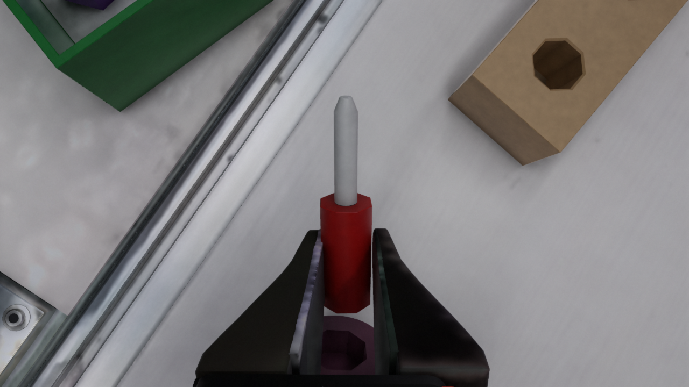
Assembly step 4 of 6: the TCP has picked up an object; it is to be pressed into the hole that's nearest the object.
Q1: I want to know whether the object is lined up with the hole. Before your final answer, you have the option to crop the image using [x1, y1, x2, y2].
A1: [150, 47, 490, 387]
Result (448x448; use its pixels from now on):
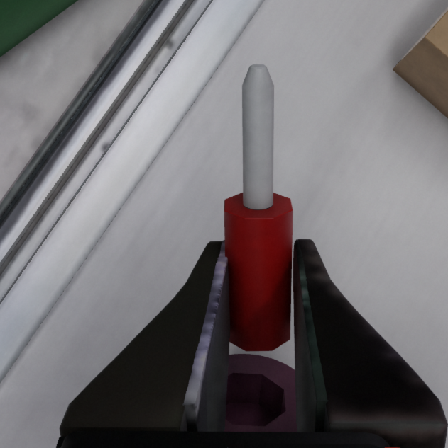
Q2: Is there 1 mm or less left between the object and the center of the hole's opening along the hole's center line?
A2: no
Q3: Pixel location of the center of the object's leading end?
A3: (258, 333)
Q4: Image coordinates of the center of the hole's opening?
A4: (248, 398)
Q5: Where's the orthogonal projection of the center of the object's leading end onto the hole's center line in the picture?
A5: (256, 325)
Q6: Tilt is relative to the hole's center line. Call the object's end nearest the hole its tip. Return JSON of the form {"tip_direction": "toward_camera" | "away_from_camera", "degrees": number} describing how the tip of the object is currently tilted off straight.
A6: {"tip_direction": "toward_camera", "degrees": 3}
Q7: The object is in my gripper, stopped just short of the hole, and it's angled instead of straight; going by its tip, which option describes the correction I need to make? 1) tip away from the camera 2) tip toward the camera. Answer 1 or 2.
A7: 1
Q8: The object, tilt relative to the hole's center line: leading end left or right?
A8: right
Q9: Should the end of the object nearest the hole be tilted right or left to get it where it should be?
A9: left
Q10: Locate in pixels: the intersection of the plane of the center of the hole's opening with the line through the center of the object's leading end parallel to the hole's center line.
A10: (250, 407)
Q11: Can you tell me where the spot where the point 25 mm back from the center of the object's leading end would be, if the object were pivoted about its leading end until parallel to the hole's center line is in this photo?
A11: (266, 259)
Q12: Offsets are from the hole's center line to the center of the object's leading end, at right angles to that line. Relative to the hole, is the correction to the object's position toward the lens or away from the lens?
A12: Away from the lens
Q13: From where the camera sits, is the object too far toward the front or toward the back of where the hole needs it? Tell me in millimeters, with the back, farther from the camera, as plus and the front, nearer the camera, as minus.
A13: -3.8 mm
